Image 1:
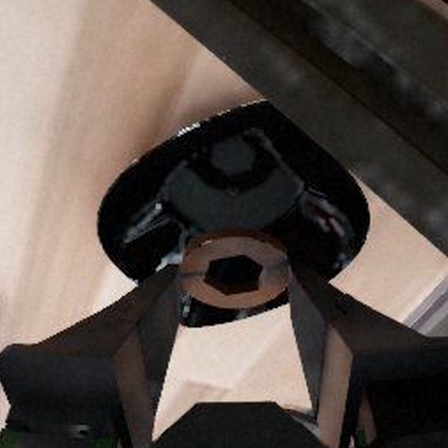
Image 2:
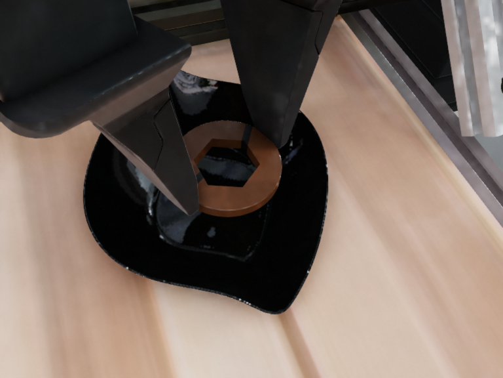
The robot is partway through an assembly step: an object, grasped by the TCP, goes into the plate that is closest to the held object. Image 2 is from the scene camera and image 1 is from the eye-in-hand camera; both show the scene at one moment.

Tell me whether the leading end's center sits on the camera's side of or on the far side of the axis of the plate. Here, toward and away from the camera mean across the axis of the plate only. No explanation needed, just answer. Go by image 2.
camera's side
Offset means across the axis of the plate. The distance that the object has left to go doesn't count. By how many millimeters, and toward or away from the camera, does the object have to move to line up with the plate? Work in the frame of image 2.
5.4 mm away from the camera.
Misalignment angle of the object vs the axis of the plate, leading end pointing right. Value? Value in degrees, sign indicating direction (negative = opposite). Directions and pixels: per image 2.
0
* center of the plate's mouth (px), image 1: (232, 234)
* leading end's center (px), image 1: (235, 265)
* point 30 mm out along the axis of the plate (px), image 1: (233, 306)
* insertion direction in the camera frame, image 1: [-0.03, -0.59, 0.81]
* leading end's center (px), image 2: (226, 170)
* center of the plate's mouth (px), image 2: (210, 168)
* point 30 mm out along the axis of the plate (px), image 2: (209, 110)
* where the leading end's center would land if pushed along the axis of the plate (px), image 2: (226, 181)
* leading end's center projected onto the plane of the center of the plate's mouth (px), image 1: (234, 250)
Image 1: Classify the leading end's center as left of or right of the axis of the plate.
right
